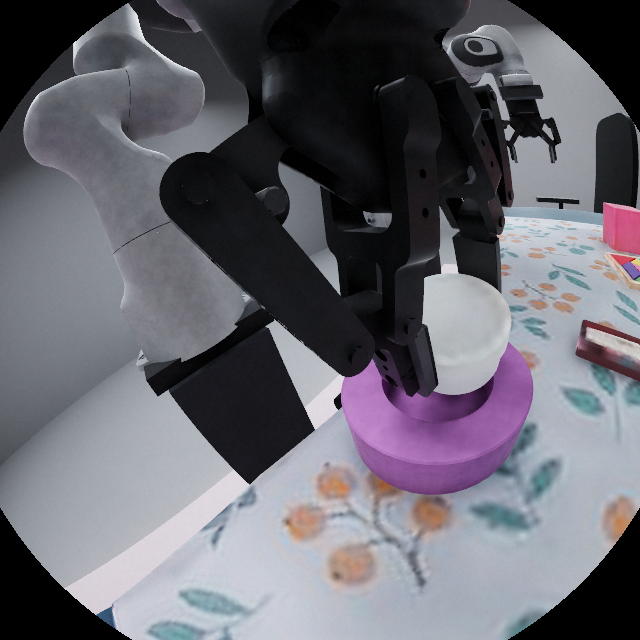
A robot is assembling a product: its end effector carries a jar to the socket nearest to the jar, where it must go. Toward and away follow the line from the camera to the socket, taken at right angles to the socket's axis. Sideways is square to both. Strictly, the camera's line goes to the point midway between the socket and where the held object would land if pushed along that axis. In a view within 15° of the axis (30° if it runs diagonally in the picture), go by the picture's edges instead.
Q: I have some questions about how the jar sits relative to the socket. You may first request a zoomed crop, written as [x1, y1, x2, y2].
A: [340, 260, 550, 470]
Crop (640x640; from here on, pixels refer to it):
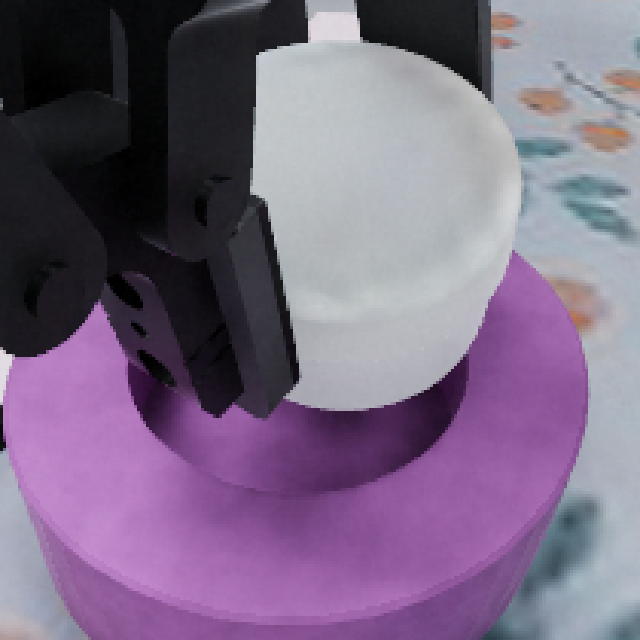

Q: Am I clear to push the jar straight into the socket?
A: Not yet. Tilt the jar's back end 14.7° further from the camera, pivoting on its leading end. Shift the jar 7.3 mm to the left and 9.8 mm nearer to the camera. Then guide it straight in.

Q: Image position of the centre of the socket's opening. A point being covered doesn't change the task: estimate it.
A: (296, 349)

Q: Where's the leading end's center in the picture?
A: (340, 278)

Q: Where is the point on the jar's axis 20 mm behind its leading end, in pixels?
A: (338, 196)

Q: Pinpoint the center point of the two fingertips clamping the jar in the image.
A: (343, 221)

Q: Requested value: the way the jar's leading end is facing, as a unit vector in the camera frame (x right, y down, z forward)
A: [0.38, 0.70, 0.61]

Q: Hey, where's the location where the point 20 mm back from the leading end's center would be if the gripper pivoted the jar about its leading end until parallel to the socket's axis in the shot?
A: (339, 175)

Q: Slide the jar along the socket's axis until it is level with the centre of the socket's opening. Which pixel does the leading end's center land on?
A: (339, 310)
